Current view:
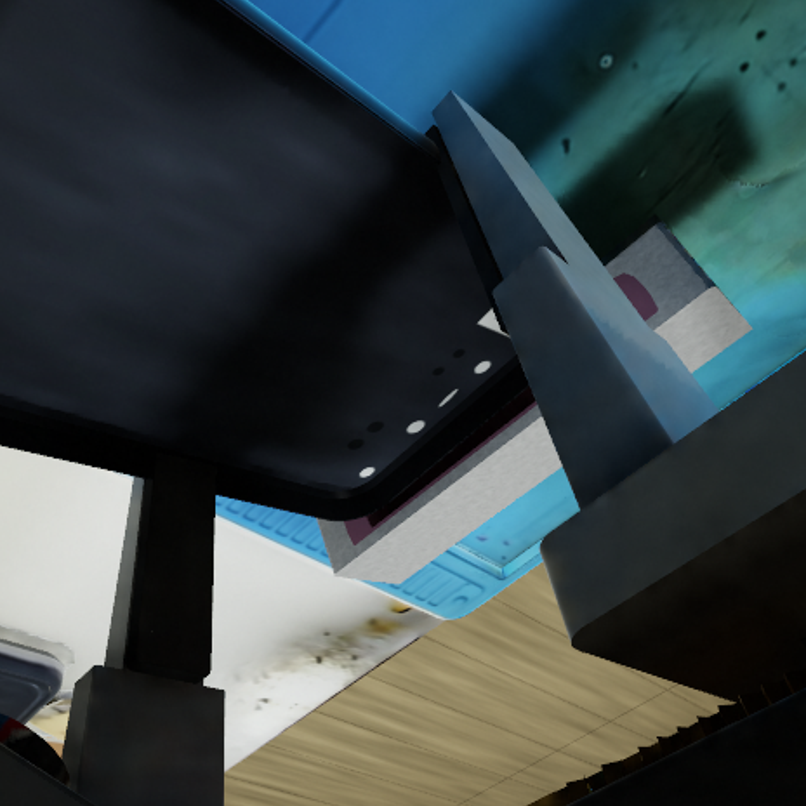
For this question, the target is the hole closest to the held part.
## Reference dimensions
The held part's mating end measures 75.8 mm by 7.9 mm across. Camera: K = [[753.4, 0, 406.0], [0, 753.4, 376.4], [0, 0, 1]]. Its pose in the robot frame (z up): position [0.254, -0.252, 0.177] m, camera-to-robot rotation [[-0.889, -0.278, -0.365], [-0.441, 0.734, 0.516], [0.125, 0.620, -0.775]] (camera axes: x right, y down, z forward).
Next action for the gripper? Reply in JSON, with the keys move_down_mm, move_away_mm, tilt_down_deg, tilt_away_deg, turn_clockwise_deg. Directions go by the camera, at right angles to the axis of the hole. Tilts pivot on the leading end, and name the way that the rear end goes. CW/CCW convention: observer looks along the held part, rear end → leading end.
{"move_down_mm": 0.3, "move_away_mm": 12.7, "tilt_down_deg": 0, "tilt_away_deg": -5, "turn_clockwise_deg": -1}
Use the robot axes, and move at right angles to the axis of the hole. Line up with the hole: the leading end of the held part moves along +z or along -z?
-z
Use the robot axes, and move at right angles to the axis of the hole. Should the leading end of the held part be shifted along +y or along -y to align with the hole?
+y
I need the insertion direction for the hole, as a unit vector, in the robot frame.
[-0.90, 0.31, -0.32]
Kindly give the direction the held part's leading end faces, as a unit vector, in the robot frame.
[-0.93, 0.26, -0.24]
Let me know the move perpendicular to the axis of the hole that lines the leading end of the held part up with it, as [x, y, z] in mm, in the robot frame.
[5.5, 5.9, -9.8]
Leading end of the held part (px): (475, 414)
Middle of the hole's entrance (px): (480, 417)
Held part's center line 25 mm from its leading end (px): (388, 377)
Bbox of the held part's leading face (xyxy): [365, 293, 612, 518]
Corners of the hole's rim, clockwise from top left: (356, 491), (604, 290), (630, 327), (370, 529)
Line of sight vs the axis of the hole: 37 deg
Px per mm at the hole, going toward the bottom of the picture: 4.3
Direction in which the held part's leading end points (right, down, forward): [0.69, 0.30, 0.66]
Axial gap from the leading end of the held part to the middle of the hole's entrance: 19 mm
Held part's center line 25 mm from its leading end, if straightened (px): (397, 380)
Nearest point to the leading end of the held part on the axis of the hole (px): (431, 396)
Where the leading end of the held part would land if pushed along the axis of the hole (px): (523, 434)
